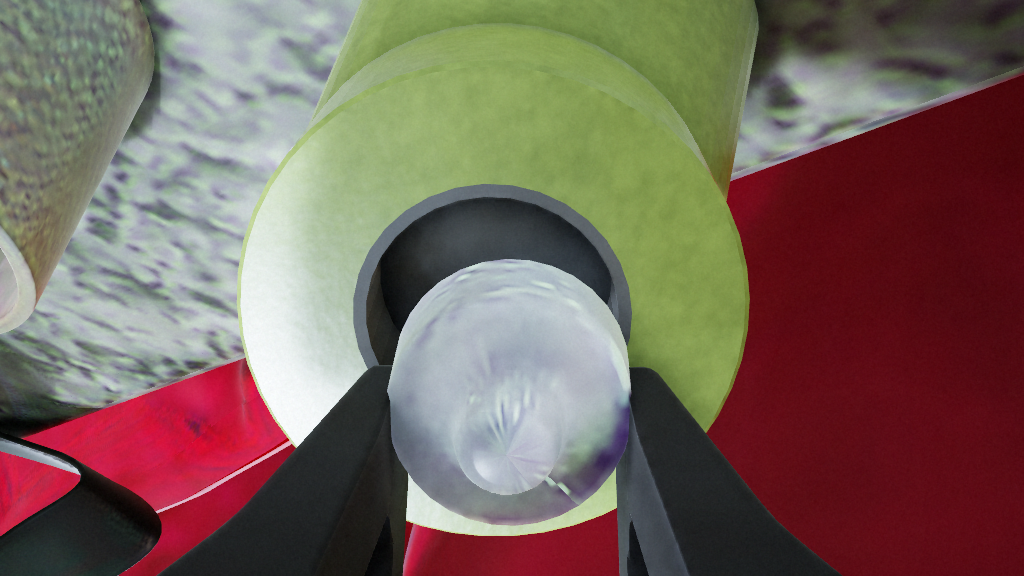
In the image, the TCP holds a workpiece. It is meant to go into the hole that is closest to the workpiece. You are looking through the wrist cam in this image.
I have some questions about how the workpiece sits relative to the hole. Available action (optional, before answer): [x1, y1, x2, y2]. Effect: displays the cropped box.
[250, 30, 710, 490]
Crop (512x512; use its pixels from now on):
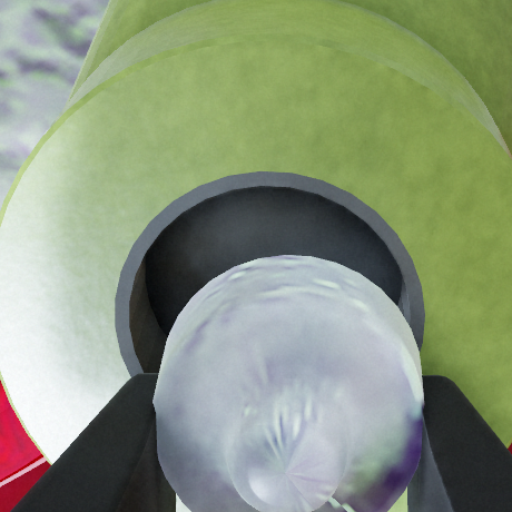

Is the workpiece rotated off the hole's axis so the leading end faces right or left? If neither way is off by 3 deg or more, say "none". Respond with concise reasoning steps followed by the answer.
Leading end at (291, 375)
20 mm back along its center line: (285, 467)
If it were straight, that would be at (286, 488)
The difference has a component of 2.2 px left
At about 13.45 px/mm, that's 2.2 / 13.45 = 0.2 mm
Its rear end leans asin(0.2 / 20) = 1° that way, so its leading end points right
Final answer: none

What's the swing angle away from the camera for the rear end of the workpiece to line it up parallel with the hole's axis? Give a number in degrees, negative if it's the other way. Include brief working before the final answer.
If it were straight, the workpiece would be seen about 25° from end-on
It's seen about 20° from end-on
Its rear end leans 25 - 20 = 5° toward the camera, so its leading end points away from the camera
Final answer: 5
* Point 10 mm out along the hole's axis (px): (265, 363)
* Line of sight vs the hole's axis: 23 deg
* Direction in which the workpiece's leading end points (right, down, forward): [0.02, -0.28, 0.96]
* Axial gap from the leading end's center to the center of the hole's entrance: 12.3 mm
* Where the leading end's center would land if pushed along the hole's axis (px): (294, 322)
